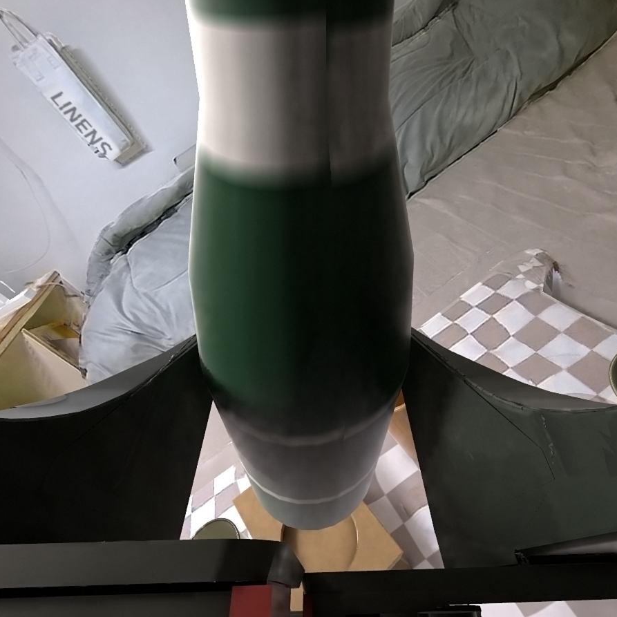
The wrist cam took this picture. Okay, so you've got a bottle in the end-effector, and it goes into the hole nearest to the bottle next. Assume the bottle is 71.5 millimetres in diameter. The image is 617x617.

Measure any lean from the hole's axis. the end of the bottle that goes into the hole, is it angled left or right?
left
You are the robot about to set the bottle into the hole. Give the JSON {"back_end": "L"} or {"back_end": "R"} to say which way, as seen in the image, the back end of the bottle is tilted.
{"back_end": "R"}
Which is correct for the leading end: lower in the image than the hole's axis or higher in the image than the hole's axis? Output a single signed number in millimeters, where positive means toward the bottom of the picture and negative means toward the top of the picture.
4
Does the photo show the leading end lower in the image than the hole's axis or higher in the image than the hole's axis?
Lower
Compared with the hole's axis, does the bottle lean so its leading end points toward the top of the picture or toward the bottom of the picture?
Up
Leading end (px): (311, 456)
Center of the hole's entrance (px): (319, 534)
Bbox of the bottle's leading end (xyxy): [249, 399, 373, 530]
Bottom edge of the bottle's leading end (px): (309, 530)
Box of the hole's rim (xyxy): [280, 492, 357, 584]
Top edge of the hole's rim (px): (320, 491)
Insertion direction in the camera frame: [0.01, 0.74, 0.67]
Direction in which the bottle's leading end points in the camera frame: [-0.02, 0.70, 0.71]
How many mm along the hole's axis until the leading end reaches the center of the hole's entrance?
Hard to tell from nearly end-on: about 179 to 220 mm. A look from the side would help.
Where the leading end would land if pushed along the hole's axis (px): (320, 539)
